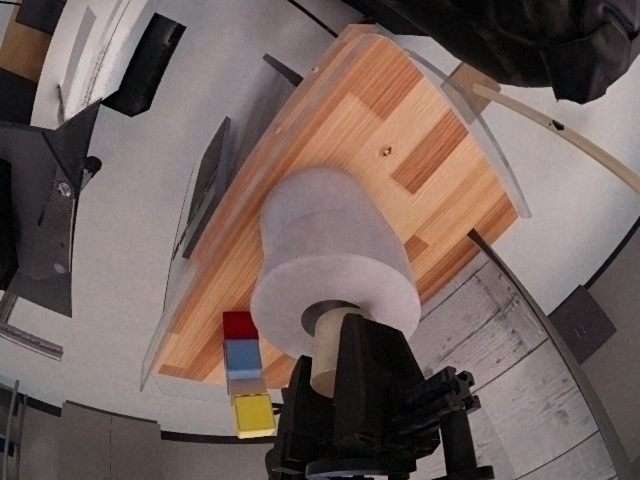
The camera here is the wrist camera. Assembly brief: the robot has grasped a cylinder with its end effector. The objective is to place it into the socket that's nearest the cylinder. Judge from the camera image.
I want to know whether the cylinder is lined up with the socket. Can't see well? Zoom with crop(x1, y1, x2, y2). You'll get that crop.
crop(310, 220, 470, 380)
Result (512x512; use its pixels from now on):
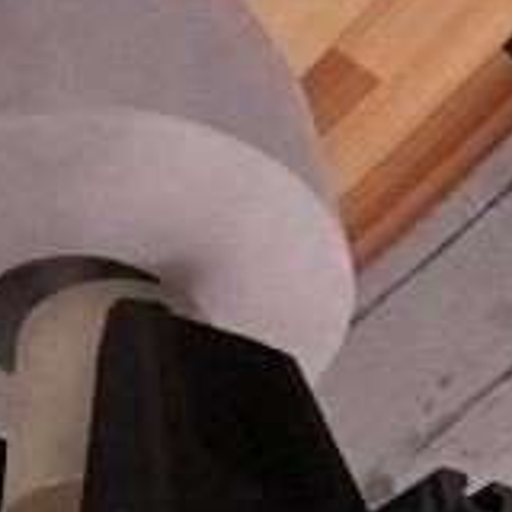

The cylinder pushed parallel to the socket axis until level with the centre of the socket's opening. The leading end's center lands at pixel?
x=117, y=339

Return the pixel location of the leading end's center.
x=117, y=343

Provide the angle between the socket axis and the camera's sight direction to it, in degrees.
50 degrees

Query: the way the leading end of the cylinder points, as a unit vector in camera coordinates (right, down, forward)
[0.06, -0.55, 0.83]

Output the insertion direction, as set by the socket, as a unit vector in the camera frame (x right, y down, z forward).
[0.07, -0.55, 0.83]

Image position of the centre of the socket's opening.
x=78, y=329

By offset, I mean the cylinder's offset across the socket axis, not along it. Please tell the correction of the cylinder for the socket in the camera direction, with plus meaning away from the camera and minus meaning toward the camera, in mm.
-2.0 mm

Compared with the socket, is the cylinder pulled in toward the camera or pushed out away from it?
Pushed out

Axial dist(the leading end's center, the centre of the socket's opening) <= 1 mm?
yes

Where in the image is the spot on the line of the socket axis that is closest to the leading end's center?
x=78, y=333
